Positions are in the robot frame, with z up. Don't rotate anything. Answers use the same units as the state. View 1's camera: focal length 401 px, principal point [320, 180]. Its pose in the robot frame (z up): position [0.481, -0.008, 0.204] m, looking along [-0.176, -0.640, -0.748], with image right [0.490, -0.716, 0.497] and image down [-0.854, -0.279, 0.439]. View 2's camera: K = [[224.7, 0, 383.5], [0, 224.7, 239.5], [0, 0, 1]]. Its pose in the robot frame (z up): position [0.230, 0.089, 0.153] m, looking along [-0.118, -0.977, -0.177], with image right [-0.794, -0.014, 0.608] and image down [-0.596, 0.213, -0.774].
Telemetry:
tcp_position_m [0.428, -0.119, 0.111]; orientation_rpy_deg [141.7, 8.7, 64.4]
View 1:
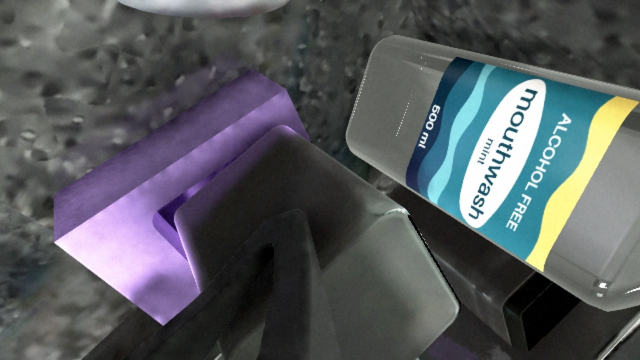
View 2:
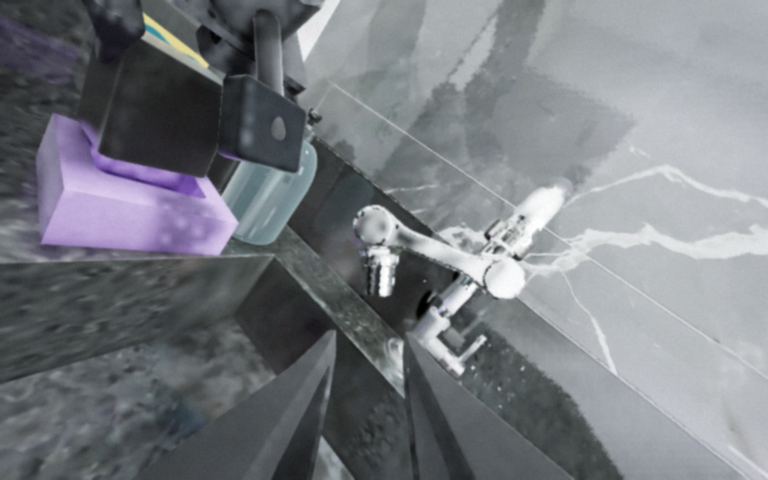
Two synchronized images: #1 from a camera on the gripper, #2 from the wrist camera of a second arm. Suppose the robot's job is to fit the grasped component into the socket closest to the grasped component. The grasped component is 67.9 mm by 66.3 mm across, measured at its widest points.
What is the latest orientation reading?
[141.7, 8.7, 64.4]
